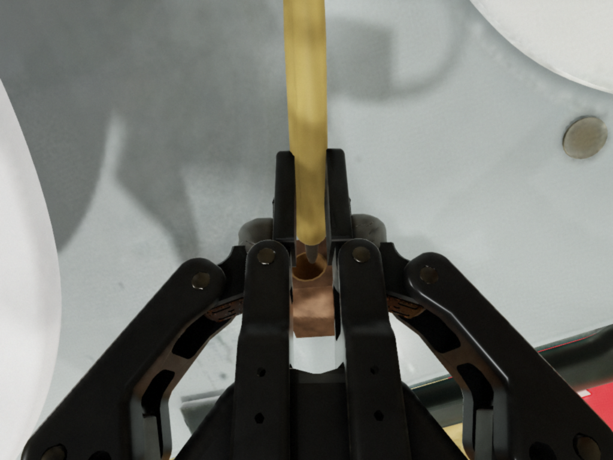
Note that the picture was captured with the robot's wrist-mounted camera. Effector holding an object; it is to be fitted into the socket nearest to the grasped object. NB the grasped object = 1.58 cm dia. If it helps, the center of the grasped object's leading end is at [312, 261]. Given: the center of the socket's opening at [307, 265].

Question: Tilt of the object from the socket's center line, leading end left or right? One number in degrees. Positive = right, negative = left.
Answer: -7.7

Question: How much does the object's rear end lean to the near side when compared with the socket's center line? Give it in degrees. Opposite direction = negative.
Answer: 1.9

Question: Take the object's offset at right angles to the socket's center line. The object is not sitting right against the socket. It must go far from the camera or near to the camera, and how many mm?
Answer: Near to the camera, by 1.3 mm.

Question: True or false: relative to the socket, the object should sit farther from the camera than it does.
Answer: False

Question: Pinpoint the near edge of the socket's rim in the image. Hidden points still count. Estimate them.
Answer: [311, 279]

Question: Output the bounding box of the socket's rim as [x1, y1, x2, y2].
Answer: [291, 252, 324, 280]

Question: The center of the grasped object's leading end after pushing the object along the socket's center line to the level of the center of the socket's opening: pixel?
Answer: [312, 262]
